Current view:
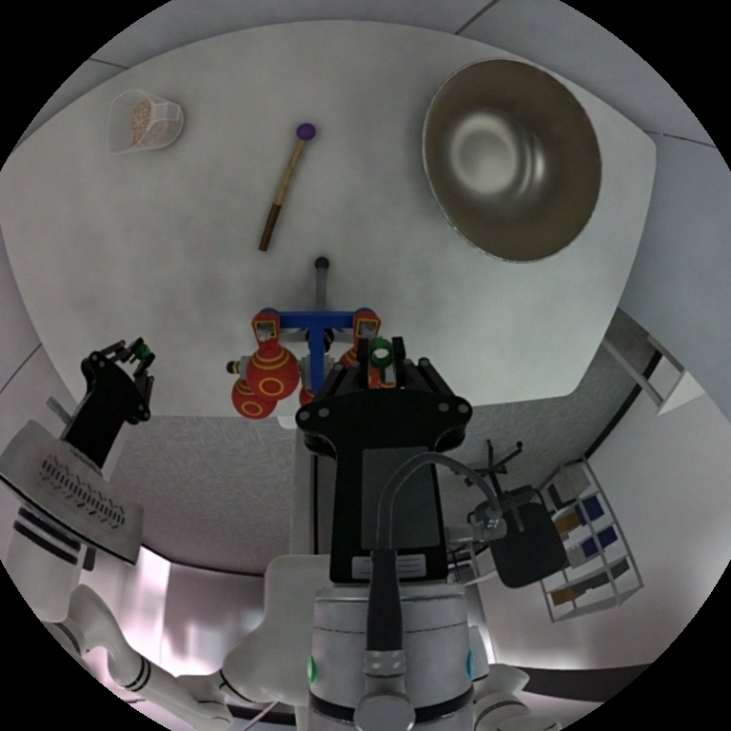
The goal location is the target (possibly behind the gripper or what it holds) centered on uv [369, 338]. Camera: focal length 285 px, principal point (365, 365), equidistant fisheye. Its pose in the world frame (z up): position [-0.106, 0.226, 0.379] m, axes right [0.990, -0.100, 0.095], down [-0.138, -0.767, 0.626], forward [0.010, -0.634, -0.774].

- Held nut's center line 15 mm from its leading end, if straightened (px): (383, 363)
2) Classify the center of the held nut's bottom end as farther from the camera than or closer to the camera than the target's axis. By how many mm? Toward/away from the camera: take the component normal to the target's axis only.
Closer, 1.6 mm
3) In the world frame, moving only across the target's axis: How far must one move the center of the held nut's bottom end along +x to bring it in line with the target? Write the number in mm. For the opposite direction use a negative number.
-5.9
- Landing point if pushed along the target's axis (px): (376, 334)
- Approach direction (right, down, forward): [-0.09, -0.63, 0.77]
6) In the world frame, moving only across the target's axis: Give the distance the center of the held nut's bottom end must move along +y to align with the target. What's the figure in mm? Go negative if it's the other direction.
-2.2
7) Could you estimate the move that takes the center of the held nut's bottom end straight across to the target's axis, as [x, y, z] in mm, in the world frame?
[-5.9, -2.2, 0.0]
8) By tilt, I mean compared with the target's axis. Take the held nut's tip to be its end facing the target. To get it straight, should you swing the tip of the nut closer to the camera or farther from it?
closer
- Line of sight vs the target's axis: 34.1 degrees
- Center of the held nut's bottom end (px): (380, 349)
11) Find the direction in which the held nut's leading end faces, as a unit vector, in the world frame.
[0.08, -0.14, -0.99]
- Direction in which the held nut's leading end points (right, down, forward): [0.00, -0.52, 0.85]
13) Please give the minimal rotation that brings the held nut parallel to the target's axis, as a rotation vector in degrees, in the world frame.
[8, 4, 0]
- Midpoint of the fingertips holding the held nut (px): (380, 349)
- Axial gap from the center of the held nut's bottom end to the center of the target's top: 18.8 mm
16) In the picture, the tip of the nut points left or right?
right
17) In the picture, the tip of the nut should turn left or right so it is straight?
left
